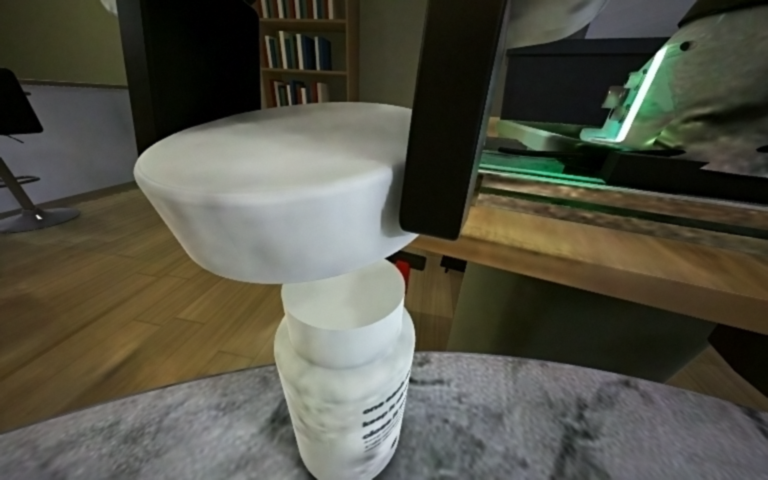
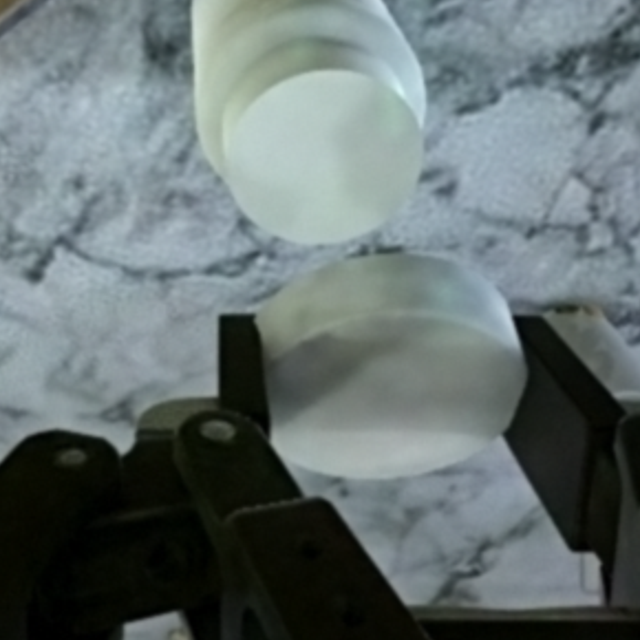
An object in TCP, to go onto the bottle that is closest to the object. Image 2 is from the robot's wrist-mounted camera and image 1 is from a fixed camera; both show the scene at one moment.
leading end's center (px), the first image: [319, 196]
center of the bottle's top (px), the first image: [345, 281]
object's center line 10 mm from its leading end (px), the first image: [307, 145]
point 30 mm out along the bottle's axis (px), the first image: [342, 196]
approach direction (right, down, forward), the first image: [-0.05, 0.87, 0.49]
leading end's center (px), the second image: [377, 343]
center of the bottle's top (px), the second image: [324, 161]
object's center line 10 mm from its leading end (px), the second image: [386, 390]
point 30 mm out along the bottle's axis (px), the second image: [349, 243]
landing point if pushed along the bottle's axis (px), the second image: [344, 232]
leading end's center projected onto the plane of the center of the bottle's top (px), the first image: [329, 322]

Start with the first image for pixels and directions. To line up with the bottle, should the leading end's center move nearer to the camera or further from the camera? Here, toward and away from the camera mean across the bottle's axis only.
further

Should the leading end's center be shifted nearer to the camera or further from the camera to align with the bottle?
further

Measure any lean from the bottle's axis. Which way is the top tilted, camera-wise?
Toward the camera.

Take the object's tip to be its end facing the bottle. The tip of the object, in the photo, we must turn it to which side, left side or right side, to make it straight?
left

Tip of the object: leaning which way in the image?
Right

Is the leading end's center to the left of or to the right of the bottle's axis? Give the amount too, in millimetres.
left, 5.4 mm

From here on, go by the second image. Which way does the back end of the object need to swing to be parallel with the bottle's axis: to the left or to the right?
right
